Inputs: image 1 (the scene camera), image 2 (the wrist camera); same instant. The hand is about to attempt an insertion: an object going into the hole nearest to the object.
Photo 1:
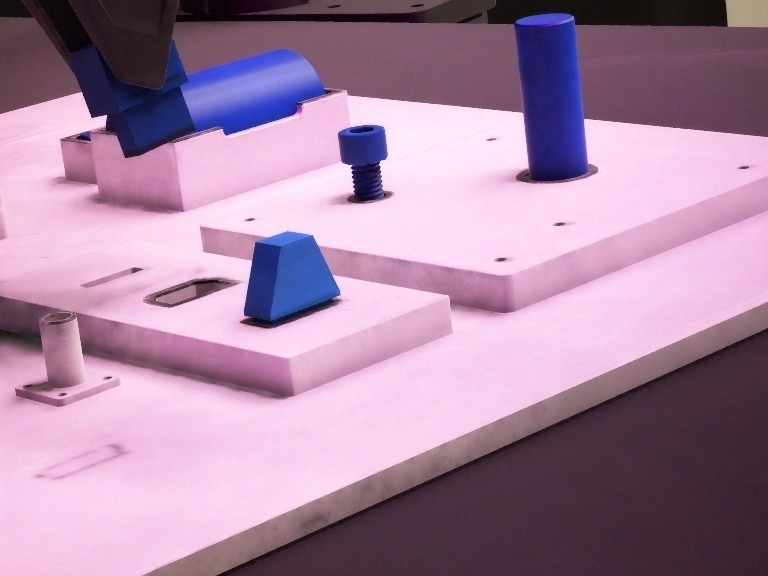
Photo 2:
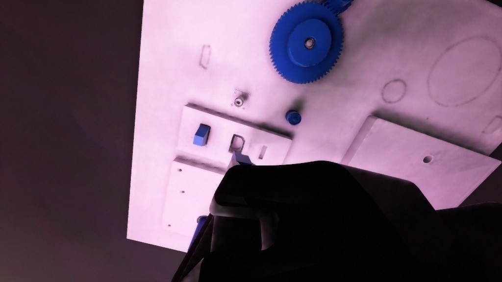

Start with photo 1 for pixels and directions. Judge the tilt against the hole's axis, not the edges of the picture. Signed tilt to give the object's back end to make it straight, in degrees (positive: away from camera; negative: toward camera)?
-5°
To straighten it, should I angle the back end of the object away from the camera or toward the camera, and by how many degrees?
Toward the camera, 5 degrees
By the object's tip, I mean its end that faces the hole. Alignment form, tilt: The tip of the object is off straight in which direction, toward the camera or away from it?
The tip is off straight by 5° toward the camera.
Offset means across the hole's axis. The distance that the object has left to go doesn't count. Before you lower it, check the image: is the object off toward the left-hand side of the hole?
Yes
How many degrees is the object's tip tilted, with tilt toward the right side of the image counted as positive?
12°
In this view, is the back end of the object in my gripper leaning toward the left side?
Yes
